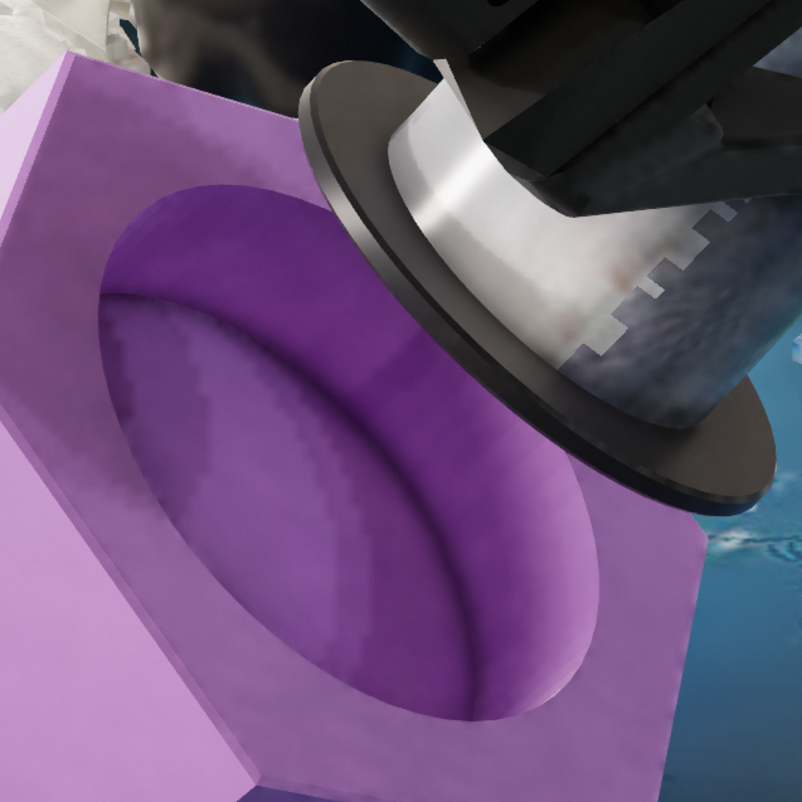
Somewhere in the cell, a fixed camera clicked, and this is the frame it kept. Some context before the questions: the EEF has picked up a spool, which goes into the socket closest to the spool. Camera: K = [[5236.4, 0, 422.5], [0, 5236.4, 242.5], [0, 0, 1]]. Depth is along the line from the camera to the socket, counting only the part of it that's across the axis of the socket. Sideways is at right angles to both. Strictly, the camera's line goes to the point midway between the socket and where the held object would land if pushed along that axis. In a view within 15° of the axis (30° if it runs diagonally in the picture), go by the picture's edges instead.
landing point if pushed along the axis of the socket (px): (352, 450)

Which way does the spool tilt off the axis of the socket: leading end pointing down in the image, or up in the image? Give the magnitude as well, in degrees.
down, 5°

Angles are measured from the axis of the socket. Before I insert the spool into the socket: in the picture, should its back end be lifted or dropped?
Dropped
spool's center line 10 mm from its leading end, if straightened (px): (588, 244)
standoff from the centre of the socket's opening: 32 mm

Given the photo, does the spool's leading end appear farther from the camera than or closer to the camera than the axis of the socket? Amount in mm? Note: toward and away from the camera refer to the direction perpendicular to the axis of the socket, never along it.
closer, 1 mm

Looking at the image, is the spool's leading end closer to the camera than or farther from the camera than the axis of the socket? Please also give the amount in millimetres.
closer, 1 mm
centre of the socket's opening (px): (355, 446)

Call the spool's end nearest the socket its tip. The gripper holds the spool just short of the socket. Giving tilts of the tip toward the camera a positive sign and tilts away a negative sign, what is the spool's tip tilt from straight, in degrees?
+14°
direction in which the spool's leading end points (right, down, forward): [-0.64, 0.69, 0.32]
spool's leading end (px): (531, 294)

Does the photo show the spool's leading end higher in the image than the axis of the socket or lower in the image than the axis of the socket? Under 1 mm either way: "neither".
neither
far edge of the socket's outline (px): (486, 332)
